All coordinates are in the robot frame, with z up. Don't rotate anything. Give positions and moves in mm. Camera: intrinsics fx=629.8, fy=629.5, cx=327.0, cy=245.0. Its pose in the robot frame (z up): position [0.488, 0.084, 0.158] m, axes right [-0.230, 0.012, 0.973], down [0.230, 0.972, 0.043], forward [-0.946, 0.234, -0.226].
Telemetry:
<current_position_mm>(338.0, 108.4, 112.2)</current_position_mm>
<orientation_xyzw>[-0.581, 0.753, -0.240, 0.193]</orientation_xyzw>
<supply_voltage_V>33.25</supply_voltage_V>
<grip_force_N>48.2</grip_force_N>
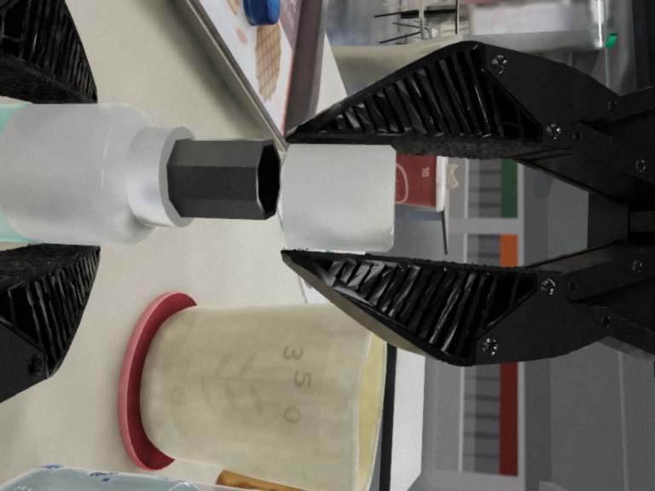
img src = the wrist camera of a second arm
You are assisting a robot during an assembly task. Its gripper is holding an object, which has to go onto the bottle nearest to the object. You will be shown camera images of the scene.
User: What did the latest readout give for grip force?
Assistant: 48.2 N
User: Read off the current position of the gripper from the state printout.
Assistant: (338.0, 108.4, 112.2)
